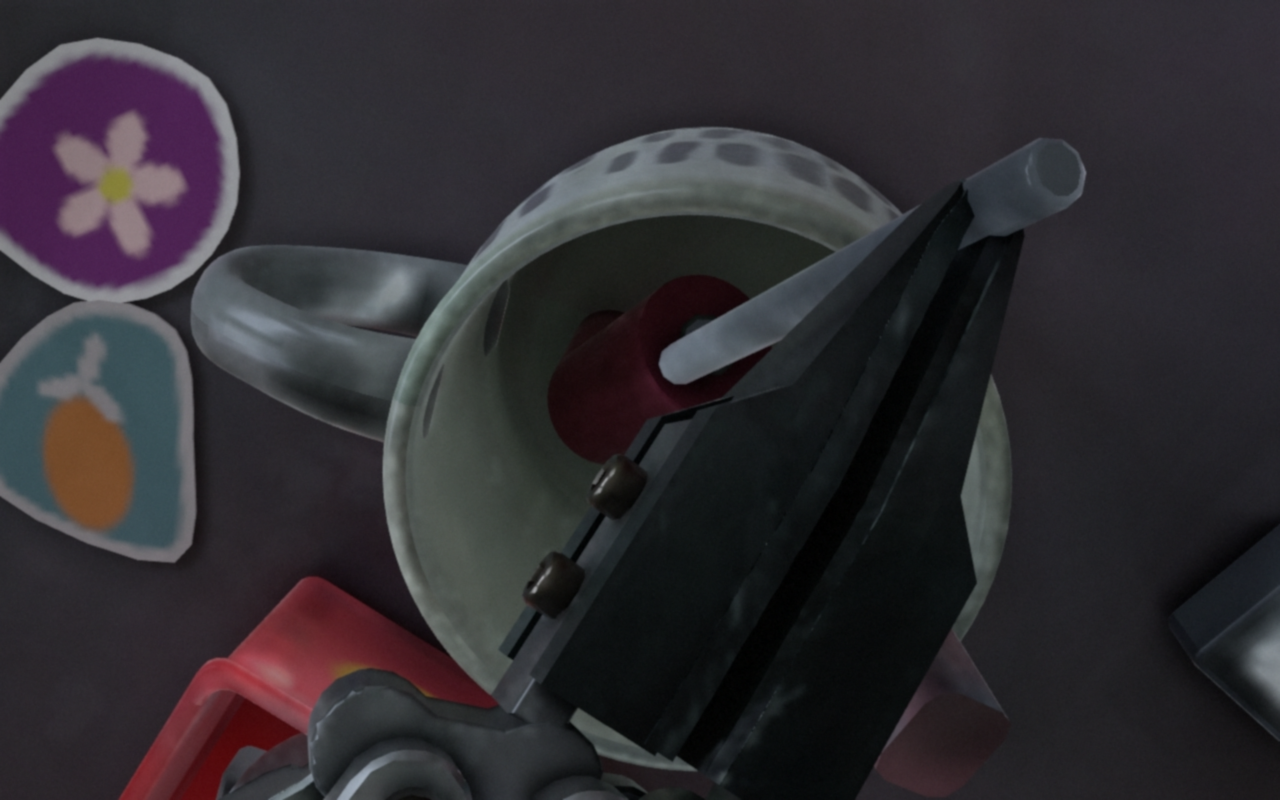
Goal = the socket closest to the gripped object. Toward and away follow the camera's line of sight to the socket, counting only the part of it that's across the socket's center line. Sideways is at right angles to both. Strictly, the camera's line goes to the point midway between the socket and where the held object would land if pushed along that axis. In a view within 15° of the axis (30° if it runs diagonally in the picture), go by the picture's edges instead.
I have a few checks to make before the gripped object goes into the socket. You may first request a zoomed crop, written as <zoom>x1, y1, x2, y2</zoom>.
<zoom>560, 240, 780, 460</zoom>
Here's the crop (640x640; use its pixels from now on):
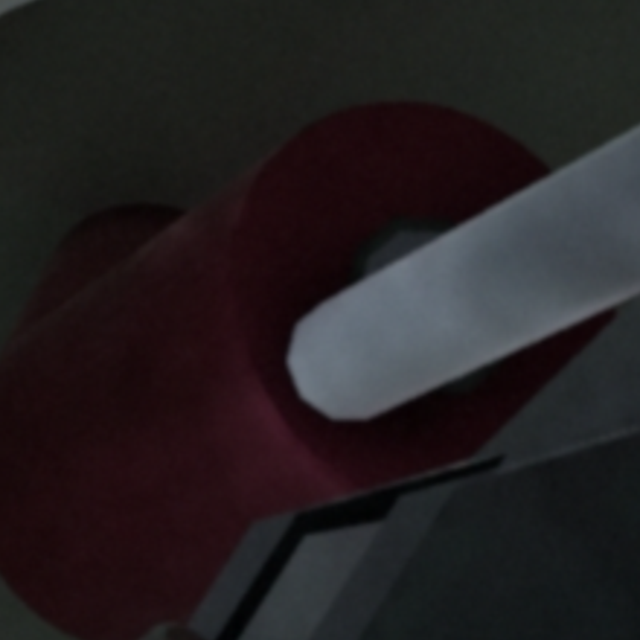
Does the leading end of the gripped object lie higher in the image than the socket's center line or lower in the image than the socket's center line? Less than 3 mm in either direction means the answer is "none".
none
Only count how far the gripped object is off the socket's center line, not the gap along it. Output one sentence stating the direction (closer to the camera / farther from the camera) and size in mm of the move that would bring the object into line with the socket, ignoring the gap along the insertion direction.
Move it 7.5 mm farther from the camera.
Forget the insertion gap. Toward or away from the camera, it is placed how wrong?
Too much toward the camera
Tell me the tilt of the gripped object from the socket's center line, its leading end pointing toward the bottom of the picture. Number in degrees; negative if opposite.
-1
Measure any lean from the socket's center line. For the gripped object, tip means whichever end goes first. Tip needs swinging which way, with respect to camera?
Toward the camera.
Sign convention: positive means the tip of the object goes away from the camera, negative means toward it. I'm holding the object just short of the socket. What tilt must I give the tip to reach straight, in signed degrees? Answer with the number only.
-5
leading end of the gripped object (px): [339, 363]
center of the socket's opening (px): [431, 304]
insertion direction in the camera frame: [-0.40, 0.22, 0.89]
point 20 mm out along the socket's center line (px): [610, 199]
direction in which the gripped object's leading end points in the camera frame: [-0.34, 0.16, 0.93]
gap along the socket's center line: 1.2 mm
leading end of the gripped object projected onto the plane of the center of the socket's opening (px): [330, 368]
